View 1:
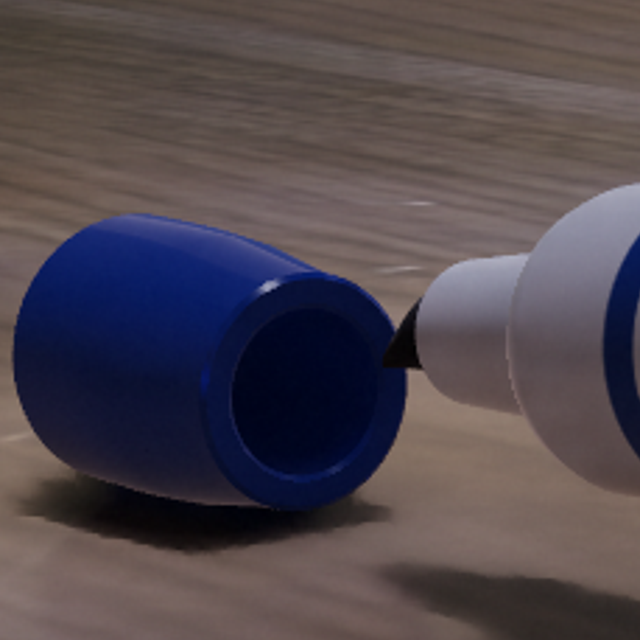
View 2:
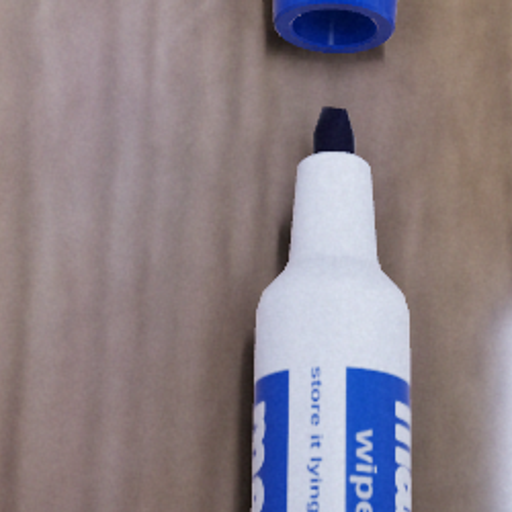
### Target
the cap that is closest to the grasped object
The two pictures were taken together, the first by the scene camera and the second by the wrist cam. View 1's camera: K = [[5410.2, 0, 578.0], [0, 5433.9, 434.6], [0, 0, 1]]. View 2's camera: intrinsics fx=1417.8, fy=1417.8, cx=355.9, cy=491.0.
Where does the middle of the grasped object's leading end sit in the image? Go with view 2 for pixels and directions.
(330, 102)

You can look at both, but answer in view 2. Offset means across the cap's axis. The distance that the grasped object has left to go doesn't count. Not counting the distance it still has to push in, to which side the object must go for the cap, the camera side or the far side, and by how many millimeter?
To the far side, 5 mm.

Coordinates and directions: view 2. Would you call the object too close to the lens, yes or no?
Yes

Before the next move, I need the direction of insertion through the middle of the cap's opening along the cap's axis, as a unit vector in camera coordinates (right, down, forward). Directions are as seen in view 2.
[0.03, -0.99, 0.11]

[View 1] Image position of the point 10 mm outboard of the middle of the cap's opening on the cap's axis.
(388, 413)

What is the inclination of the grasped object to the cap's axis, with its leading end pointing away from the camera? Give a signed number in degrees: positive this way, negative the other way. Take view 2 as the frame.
5

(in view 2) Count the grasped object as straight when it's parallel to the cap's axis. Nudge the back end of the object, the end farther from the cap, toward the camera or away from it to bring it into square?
Away from it

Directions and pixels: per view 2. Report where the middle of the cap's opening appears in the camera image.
(334, 29)

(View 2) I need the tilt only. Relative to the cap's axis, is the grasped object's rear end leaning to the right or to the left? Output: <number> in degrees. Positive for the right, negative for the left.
1

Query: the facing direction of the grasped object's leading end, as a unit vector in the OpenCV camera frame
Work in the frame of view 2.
[0.00, -0.98, 0.20]

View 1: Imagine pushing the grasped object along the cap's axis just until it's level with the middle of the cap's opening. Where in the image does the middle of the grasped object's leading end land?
(299, 321)

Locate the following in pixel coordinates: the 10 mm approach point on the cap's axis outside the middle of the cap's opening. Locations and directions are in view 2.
(331, 105)

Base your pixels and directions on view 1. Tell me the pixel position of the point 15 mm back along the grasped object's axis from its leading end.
(524, 349)

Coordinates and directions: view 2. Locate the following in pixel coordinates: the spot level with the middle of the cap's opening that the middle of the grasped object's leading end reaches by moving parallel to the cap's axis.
(332, 12)

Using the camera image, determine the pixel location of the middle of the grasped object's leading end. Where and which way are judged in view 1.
(391, 342)

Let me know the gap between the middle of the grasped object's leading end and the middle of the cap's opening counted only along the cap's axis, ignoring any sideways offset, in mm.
11 mm

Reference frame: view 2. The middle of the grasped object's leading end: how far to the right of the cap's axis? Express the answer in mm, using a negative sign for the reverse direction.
0

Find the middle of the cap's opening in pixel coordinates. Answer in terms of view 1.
(307, 392)
